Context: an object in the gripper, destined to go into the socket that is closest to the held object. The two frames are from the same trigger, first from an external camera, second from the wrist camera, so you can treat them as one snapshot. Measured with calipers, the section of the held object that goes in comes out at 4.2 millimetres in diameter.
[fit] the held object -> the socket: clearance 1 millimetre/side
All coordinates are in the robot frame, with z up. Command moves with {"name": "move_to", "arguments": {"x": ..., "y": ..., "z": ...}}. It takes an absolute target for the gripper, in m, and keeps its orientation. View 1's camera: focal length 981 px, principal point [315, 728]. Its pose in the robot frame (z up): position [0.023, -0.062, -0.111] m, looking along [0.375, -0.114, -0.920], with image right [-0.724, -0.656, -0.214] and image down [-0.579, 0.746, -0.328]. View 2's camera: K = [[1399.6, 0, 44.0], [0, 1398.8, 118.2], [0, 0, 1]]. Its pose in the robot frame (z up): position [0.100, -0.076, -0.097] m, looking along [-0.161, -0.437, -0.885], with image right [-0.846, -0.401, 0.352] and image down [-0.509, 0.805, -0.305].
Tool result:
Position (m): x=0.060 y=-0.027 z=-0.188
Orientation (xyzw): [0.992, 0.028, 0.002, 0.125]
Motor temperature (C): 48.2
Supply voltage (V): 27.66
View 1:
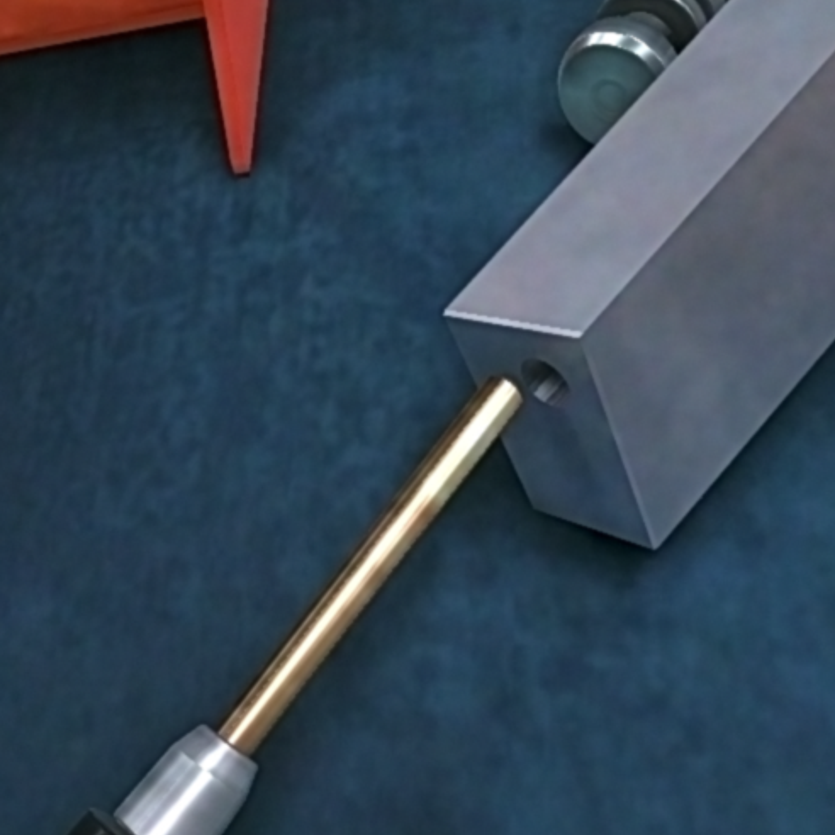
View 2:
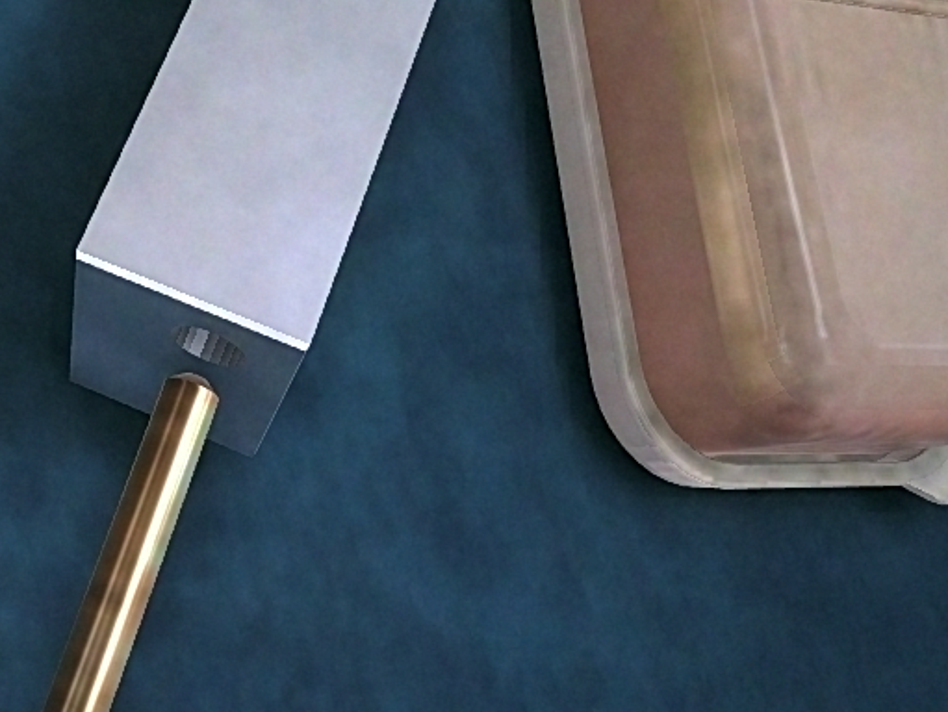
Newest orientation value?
[0.992, 0.028, 0.002, 0.125]
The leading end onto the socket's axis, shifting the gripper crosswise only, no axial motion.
{"name": "move_to", "arguments": {"x": 0.059, "y": -0.027, "z": -0.191}}
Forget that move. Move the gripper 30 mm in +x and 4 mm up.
{"name": "move_to", "arguments": {"x": 0.090, "y": -0.027, "z": -0.184}}
